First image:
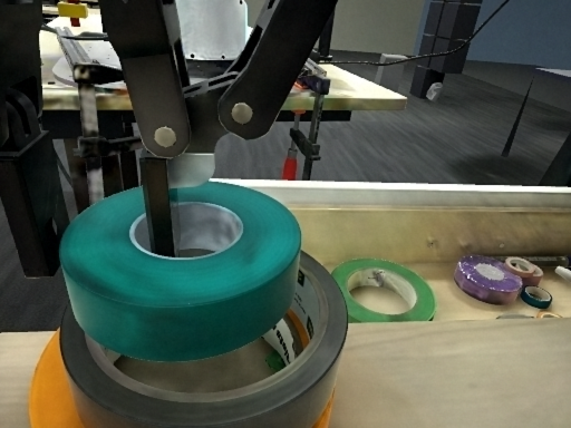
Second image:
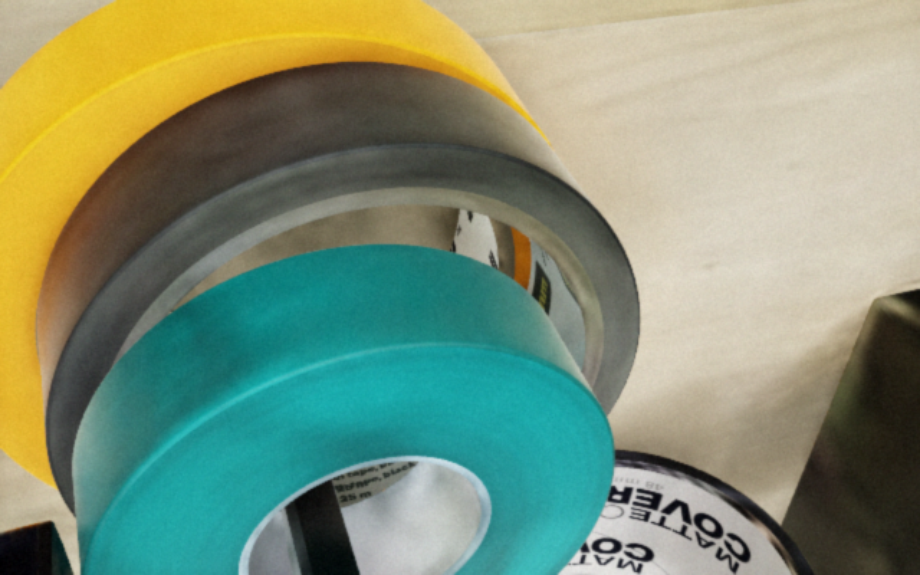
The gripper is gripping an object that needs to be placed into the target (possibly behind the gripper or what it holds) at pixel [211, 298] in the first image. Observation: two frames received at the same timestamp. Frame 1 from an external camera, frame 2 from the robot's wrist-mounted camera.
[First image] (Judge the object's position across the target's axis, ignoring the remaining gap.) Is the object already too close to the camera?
No

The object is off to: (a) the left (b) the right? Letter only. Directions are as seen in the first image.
a

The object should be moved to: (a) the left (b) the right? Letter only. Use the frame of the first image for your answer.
b

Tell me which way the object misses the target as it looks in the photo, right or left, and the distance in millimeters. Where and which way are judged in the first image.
Left, 6.9 millimeters
